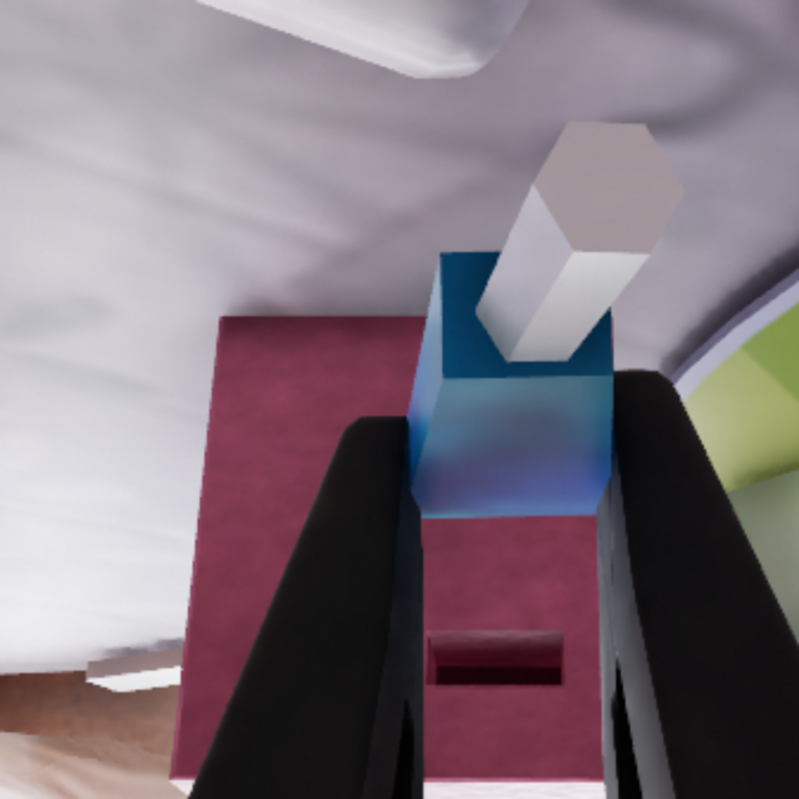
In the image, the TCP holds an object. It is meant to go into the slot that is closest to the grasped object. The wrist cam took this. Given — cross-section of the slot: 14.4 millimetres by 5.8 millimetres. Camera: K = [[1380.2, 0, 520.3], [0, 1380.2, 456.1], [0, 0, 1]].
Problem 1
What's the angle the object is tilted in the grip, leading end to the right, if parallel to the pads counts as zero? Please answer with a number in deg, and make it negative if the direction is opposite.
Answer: -2
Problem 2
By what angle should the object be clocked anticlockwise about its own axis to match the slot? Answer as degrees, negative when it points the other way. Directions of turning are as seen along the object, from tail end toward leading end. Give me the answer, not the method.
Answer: -1
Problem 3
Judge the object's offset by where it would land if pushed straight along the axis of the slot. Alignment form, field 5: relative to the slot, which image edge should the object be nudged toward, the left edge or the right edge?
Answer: Left edge
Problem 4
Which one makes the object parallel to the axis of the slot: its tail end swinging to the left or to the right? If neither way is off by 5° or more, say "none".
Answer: none
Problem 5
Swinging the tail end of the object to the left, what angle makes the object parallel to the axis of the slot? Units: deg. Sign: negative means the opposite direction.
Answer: 3
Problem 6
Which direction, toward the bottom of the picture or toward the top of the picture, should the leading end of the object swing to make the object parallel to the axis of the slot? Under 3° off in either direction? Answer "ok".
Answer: Down
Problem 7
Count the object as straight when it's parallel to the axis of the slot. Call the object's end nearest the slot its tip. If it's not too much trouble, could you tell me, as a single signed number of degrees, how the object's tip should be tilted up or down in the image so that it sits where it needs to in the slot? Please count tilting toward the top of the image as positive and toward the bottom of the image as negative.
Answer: -14°
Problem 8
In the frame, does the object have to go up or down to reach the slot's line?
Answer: It has to go up in the frame.
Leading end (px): (504, 481)
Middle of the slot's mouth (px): (495, 657)
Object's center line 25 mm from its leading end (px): (521, 399)
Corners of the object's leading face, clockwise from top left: (401, 445), (605, 444), (607, 517), (401, 519)
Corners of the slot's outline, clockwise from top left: (427, 630), (564, 631), (564, 685), (425, 684)
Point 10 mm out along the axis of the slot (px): (492, 629)
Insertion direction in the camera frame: [0.01, 0.40, 0.91]
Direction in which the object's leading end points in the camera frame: [-0.04, 0.17, 0.98]
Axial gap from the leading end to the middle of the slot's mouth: 57.0 mm
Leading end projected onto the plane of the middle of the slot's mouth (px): (515, 695)
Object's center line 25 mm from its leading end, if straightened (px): (494, 282)
